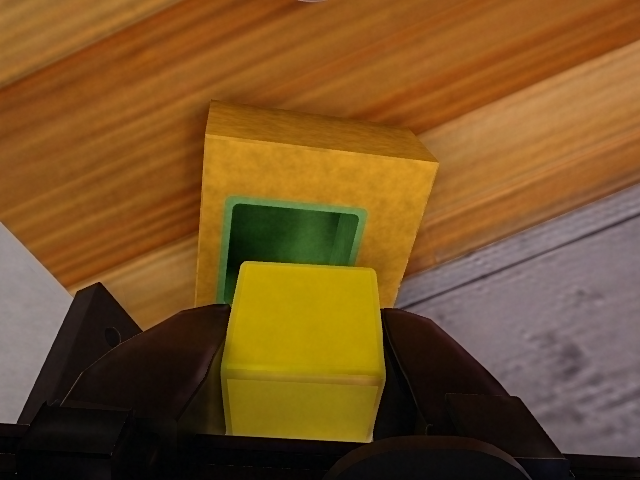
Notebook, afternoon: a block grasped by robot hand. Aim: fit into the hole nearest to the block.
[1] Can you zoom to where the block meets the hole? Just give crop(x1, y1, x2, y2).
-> crop(100, 170, 410, 480)
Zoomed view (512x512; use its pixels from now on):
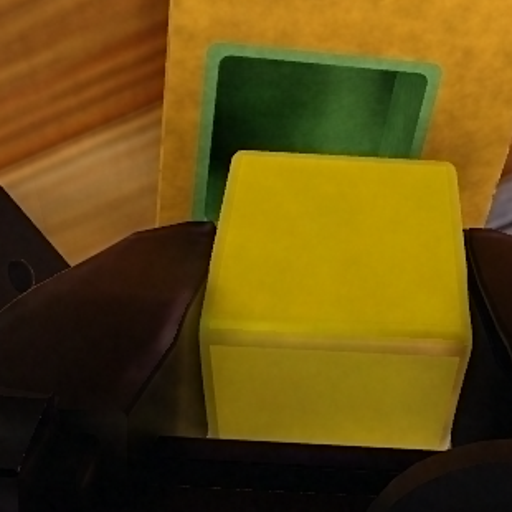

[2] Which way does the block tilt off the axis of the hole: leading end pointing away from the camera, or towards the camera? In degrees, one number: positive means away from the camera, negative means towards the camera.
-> -7

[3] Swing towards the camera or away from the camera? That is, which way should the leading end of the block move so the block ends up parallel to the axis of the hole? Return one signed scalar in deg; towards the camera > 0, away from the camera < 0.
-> -7

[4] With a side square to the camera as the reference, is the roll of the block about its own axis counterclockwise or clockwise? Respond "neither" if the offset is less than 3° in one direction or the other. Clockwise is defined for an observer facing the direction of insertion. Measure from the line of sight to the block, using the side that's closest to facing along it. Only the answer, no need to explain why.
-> neither

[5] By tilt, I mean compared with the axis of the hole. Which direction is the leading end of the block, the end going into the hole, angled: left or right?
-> right

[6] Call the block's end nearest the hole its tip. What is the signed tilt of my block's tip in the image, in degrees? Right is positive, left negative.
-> 10°

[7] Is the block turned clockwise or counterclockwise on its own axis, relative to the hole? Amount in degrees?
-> 7° counterclockwise

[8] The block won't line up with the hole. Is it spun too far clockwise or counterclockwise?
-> It's spun 7° too far counterclockwise.

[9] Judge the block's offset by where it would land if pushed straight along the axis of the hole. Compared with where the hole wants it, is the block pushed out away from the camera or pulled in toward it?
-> Pushed out

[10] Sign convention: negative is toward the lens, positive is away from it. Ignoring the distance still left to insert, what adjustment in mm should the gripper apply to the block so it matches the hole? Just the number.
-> -3
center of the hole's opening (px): (312, 149)
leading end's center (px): (340, 222)
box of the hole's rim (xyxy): [203, 54, 429, 230]
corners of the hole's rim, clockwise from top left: (219, 54), (429, 73), (390, 230), (203, 220)
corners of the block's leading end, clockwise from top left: (233, 143), (456, 156), (432, 290), (241, 280)
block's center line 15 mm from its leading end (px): (336, 307)
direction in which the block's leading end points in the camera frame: [0.02, -0.64, 0.77]

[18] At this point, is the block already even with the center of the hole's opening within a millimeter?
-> no
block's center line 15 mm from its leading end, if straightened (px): (354, 296)
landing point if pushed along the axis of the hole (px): (329, 160)
